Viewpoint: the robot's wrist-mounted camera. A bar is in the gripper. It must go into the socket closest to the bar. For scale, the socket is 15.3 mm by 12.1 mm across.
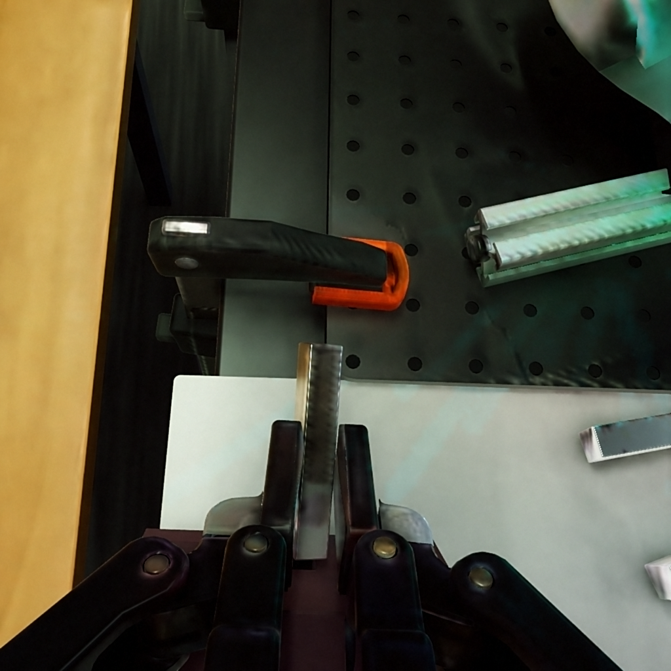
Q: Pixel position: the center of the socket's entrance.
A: (293, 556)

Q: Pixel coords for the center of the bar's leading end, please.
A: (306, 553)

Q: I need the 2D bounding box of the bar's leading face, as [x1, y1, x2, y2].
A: [285, 546, 327, 562]

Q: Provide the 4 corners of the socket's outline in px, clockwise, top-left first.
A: (271, 544), (313, 545), (316, 570), (271, 568)

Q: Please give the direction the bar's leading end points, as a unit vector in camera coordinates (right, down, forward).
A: [-0.07, 1.00, 0.02]

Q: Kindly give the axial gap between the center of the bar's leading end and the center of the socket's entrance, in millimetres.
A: 3 mm

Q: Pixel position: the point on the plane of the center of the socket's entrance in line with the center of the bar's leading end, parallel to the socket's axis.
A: (305, 565)

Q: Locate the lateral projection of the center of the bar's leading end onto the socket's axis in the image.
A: (294, 545)

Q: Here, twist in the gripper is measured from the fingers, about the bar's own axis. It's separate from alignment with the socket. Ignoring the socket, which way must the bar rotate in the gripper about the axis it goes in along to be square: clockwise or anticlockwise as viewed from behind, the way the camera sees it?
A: clockwise

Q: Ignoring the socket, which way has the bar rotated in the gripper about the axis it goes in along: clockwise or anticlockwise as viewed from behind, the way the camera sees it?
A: anticlockwise

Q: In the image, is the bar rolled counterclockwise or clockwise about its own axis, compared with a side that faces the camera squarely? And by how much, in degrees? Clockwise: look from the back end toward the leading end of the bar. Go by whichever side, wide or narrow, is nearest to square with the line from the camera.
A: counterclockwise, 16°

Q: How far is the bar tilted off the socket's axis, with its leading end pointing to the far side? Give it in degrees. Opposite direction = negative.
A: -5

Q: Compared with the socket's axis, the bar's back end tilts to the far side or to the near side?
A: far side

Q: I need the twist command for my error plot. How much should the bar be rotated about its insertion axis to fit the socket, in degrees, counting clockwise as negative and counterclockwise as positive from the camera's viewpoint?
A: -11°

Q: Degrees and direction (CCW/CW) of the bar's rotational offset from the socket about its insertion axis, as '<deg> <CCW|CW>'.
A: 11 CCW

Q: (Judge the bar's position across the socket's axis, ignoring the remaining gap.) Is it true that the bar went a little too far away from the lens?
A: No
